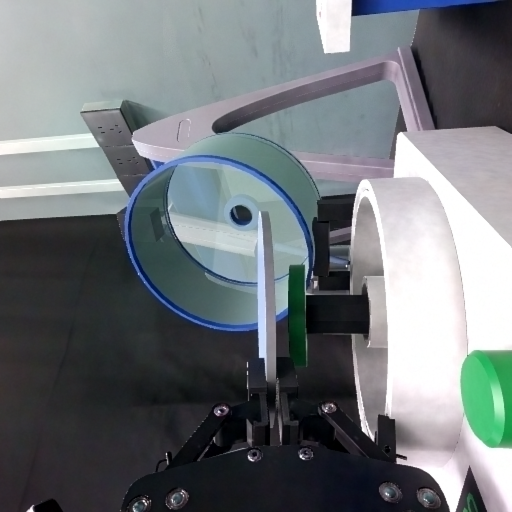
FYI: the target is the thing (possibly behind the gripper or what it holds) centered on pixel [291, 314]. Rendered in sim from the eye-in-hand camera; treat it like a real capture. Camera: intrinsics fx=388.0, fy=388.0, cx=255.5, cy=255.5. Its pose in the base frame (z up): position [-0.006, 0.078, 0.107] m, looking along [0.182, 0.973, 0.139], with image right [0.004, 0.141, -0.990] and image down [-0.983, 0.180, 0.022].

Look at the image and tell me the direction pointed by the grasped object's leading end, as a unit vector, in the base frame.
[0.02, 0.16, -0.99]

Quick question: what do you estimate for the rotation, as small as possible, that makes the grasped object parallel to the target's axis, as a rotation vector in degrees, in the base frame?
[-9, 1, 0]

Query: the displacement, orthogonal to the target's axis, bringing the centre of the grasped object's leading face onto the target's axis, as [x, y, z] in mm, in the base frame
[0.1, 4.1, 0.0]

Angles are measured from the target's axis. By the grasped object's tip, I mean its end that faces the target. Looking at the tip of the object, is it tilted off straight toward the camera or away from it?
Away

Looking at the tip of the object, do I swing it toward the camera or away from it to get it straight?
Toward

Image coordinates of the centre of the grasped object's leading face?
(268, 314)

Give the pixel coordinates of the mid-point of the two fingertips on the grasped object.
(269, 371)

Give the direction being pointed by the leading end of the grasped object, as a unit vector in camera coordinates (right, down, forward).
[1.00, -0.01, 0.02]

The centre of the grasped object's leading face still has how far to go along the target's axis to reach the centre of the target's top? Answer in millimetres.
12 mm

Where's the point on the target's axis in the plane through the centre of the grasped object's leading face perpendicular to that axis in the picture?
(269, 314)

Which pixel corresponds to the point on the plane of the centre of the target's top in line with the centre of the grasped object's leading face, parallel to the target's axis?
(290, 314)
